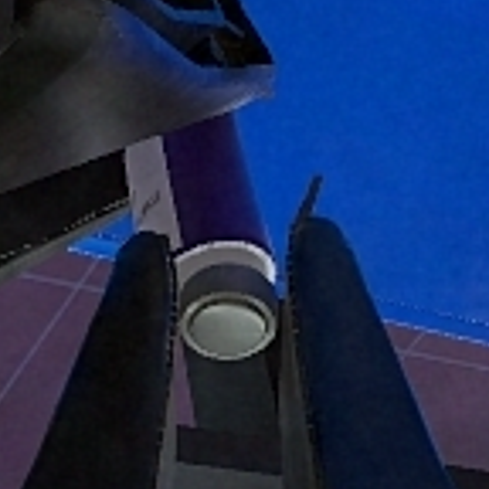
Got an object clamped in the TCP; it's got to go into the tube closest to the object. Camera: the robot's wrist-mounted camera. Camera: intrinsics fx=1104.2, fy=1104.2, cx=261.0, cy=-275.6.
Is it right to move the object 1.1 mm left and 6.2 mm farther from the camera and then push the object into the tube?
No. Tilt the object's rear end 11° right and 5° farther from the camera, pivoting on its leading end. Then make that move, and push it straight in.
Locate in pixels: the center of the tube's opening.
(213, 285)
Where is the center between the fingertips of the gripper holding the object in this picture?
(231, 271)
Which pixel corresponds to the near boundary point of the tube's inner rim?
(205, 248)
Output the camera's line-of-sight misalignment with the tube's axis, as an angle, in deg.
54
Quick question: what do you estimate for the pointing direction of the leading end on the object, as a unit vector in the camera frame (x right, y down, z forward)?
[-0.01, -0.39, 0.92]
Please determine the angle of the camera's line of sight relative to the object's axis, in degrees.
50
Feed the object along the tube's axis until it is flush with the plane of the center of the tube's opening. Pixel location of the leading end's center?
(216, 240)
